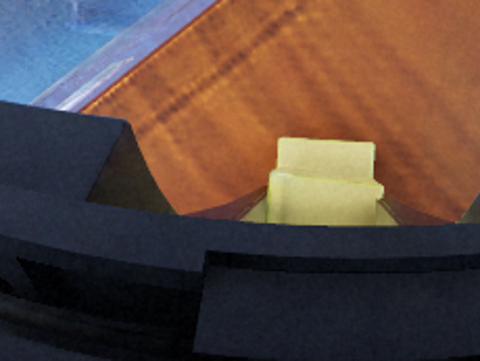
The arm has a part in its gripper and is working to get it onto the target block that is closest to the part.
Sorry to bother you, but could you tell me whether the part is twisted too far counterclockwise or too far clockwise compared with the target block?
Clockwise
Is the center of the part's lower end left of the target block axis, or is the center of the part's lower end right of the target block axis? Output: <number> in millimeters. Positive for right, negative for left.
-0.7
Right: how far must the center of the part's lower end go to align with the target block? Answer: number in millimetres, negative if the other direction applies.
0.7
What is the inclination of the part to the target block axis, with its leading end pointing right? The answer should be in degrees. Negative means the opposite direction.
-1.3
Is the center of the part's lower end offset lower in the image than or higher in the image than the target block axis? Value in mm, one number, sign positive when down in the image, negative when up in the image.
11.1
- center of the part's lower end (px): (321, 221)
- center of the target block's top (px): (324, 185)
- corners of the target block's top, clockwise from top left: (277, 136), (375, 141), (371, 233), (272, 228)
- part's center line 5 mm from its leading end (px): (321, 223)
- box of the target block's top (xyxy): [272, 136, 375, 233]
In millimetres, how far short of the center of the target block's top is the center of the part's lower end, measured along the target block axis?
Can't tell exactly from nearly end-on: about 0 to 6 mm. A side view would help.
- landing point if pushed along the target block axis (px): (321, 220)
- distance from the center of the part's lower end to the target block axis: 11.1 mm
